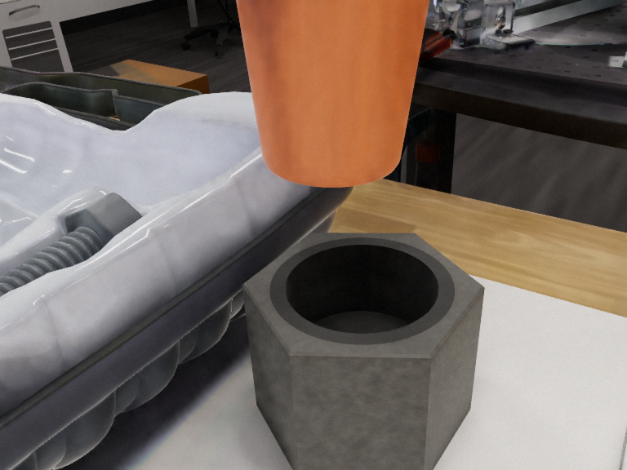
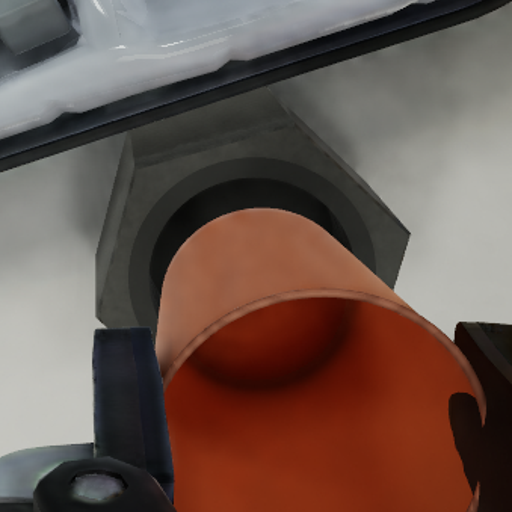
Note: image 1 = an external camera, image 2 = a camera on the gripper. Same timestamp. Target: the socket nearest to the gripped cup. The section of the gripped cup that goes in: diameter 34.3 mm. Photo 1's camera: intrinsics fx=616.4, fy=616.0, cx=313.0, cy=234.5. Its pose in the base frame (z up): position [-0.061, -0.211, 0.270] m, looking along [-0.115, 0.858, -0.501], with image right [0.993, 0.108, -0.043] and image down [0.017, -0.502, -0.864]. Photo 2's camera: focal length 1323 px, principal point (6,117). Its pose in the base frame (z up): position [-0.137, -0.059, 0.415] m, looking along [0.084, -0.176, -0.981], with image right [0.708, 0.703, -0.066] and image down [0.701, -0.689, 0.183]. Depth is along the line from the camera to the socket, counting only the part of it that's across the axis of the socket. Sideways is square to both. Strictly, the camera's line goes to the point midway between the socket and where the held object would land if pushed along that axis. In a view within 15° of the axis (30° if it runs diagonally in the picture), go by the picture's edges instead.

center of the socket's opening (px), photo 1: (361,284)
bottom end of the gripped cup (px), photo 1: (331,159)
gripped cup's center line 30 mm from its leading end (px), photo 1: (333,16)
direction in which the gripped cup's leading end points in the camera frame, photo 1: [0.00, 0.86, 0.51]
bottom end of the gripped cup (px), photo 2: (257,298)
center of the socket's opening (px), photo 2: (251,277)
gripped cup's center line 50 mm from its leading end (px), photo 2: (317,447)
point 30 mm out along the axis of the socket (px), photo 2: (273,334)
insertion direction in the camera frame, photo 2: [0.07, -0.18, 0.98]
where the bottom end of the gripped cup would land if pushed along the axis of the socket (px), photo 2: (236,242)
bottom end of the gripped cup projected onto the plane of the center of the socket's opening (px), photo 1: (334,277)

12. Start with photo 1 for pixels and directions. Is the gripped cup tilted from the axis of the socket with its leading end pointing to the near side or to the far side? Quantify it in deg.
far side, 1 degree

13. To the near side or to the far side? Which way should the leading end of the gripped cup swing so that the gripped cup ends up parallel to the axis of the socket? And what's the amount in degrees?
near side, 1 degree

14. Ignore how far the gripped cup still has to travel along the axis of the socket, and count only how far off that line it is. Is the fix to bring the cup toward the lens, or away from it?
Toward the lens, 3 mm.

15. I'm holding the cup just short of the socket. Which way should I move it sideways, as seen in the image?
Right.

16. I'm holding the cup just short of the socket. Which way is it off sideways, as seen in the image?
Left.

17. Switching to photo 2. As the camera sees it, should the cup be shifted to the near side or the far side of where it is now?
the far side

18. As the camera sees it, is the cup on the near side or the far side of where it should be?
the near side
